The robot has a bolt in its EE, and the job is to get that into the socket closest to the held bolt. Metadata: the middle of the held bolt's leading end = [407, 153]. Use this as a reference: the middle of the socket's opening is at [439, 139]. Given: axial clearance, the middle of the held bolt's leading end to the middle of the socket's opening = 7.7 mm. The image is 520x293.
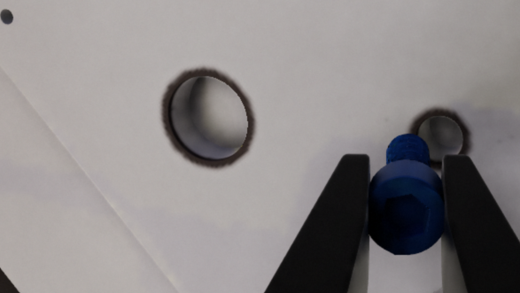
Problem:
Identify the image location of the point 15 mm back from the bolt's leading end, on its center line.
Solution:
[407, 183]
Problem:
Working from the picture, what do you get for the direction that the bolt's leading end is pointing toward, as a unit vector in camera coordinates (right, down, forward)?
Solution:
[0.02, -0.23, 0.97]
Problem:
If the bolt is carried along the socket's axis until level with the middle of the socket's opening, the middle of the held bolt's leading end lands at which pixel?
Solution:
[419, 140]
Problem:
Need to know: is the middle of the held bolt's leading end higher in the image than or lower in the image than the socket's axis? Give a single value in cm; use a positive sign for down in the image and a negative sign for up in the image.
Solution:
+0.05
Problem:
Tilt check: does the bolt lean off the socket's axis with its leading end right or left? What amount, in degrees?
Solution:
15 degrees left
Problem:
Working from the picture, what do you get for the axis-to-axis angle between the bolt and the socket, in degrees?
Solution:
15
